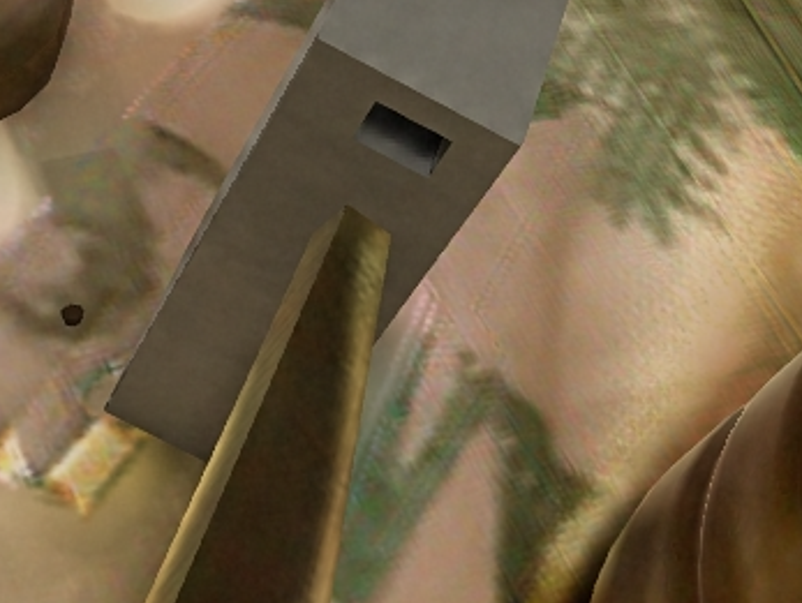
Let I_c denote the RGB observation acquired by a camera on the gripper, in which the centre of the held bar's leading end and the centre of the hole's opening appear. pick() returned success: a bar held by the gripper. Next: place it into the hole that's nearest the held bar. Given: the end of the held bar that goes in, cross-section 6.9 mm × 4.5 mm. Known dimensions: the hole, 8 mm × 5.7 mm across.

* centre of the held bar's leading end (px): (352, 232)
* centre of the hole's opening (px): (402, 140)
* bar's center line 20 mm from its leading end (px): (302, 403)
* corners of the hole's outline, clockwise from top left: (375, 100), (453, 141), (427, 178), (351, 138)
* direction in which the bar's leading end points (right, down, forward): [0.11, -0.49, 0.87]
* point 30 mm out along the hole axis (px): (299, 394)
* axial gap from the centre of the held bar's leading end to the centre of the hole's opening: 15.2 mm
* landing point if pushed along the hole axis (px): (400, 115)
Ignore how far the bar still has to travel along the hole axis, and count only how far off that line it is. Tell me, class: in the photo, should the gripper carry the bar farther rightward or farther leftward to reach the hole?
It should carry it farther rightward.
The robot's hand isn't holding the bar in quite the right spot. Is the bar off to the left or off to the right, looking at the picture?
It's off to the left.
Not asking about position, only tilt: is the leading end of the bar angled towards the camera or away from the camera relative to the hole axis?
away
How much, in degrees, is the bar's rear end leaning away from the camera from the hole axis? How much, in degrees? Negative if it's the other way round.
-9
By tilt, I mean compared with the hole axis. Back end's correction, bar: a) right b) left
b
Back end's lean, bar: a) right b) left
a
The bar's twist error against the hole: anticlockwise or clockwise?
The twist error is clockwise.
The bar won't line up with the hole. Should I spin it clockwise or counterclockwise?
Spin it 15° counterclockwise.
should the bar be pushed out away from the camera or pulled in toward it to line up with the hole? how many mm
pushed out away from the camera, 2.8 mm
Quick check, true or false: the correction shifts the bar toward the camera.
False
